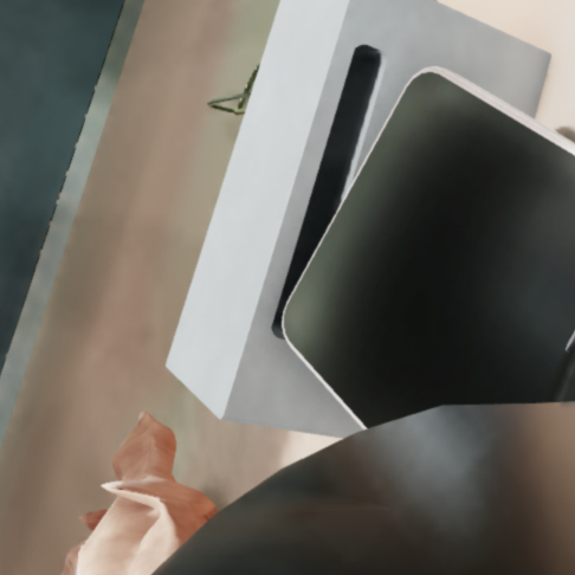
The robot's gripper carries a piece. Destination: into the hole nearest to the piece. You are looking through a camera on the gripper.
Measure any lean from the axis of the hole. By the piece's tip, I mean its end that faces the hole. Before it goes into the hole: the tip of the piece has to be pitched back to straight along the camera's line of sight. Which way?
Away from the lens

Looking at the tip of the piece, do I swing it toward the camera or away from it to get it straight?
Away
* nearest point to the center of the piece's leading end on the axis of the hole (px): [353, 195]

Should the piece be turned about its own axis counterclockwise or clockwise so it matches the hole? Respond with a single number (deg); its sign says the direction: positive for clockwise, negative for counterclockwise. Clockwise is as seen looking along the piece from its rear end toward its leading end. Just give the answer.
-2
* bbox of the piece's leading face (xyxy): [275, 66, 432, 317]
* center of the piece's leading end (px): [354, 196]
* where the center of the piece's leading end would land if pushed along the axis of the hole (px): [331, 190]
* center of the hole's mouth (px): [331, 190]

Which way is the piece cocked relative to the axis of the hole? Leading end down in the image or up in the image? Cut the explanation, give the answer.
up

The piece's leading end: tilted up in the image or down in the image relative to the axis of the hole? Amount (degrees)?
up, 19°
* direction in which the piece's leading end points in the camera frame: [-0.60, -0.40, 0.69]
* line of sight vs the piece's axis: 49°
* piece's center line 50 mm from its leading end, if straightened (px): [478, 226]
